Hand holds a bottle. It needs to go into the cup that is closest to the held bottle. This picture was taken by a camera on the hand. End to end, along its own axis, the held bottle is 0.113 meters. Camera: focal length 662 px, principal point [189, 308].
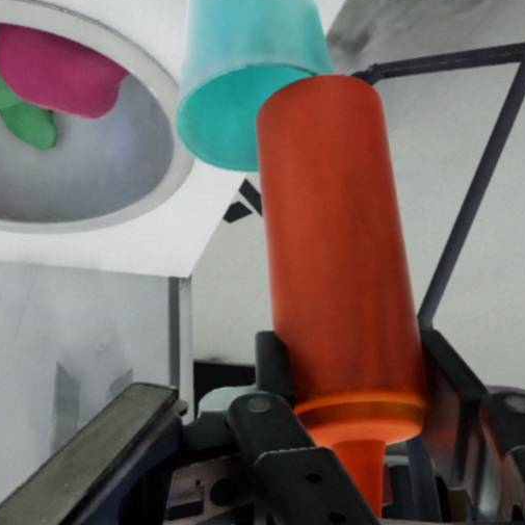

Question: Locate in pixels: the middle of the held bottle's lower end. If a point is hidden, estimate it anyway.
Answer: [317, 116]
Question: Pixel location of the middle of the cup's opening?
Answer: [258, 124]
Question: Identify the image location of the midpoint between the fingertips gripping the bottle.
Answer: [343, 364]
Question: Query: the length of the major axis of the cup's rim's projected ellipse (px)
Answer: 161
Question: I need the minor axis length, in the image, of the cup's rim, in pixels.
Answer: 103
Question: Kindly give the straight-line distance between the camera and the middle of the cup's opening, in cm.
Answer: 20.0 cm
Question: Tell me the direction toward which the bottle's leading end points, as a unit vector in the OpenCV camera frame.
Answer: [-0.02, -0.92, 0.39]
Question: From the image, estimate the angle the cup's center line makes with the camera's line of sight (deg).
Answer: 52
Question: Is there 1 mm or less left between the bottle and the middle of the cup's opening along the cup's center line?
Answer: yes
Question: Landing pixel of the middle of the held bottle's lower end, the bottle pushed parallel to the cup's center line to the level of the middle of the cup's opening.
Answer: [317, 115]
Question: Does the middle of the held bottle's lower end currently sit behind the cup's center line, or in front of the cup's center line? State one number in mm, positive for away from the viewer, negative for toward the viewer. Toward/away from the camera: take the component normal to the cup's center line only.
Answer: -1
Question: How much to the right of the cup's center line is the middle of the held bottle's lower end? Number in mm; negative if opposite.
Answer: 17
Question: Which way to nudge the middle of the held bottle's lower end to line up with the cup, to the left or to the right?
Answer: left
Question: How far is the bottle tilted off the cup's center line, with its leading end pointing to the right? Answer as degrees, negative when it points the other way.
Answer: 0
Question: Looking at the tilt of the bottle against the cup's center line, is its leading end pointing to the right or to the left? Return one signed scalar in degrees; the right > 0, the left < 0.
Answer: 0
